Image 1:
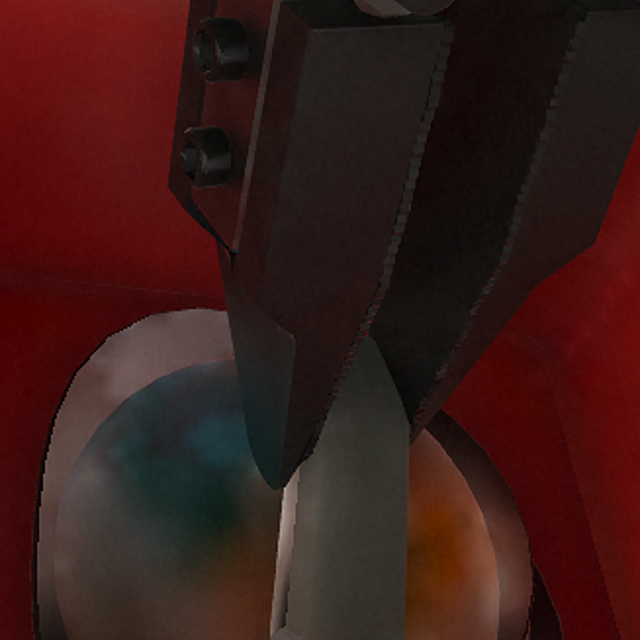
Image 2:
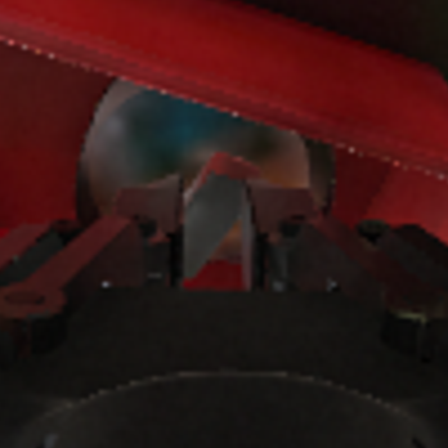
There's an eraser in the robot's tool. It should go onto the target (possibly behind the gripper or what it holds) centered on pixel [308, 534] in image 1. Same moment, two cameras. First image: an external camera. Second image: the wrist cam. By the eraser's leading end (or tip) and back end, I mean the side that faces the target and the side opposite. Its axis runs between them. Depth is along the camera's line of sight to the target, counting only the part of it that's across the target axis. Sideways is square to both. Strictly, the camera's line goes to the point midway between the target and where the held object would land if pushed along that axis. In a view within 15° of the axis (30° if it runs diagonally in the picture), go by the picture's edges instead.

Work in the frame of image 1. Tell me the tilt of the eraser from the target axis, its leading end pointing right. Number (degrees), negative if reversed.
-6
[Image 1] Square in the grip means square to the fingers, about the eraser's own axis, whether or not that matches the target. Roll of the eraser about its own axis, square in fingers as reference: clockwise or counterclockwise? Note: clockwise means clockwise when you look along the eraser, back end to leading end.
Clockwise
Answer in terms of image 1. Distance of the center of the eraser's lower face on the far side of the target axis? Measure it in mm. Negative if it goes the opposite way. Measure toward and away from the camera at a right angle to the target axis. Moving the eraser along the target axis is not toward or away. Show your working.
Image 1: leading end at (331, 502), target at (308, 534)
Image 2: leading end at (204, 204), target at (204, 183)
Let g be the gap along the axis, d the offset away from image 1's camera, and s the offset to the right in image 1
s ≈ 0.1 mm
In image 1 it looks 4.3 mm out along the axis: 0.51 g + 0.86 d = 4.3
In image 2 it looks 5.1 mm out along the axis: 0.56 g - 0.46 d + 0.69 s = 5.1
Solving: g = 8.8 mm, d = -0.2 mm
So: -0.2
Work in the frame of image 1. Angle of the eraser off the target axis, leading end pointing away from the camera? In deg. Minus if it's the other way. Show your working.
If it were straight, the eraser would be seen about 33° from end-on
It's seen about 28° from end-on
Its back end leans 33 - 28 = 5° closer to the camera, so its leading end points farther from the camera
So: 5
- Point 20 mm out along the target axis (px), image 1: (364, 451)
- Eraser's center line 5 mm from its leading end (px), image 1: (347, 488)
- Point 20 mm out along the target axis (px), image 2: (204, 232)
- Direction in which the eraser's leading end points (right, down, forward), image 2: [0.05, -0.51, 0.86]
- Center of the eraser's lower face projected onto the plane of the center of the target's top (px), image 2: (204, 184)
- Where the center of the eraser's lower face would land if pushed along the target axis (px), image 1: (308, 536)
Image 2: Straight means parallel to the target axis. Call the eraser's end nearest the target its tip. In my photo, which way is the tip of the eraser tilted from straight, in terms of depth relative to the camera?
Toward the camera
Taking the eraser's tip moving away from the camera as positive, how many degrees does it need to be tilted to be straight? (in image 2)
8°
